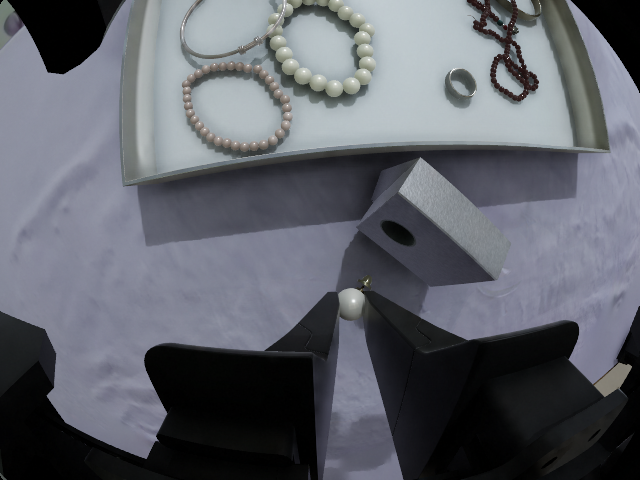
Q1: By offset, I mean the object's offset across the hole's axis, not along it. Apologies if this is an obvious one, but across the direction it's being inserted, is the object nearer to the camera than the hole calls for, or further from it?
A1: nearer
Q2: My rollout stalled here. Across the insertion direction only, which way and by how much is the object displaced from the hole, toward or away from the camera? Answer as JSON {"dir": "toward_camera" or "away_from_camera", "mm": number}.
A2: {"dir": "toward_camera", "mm": 2.7}
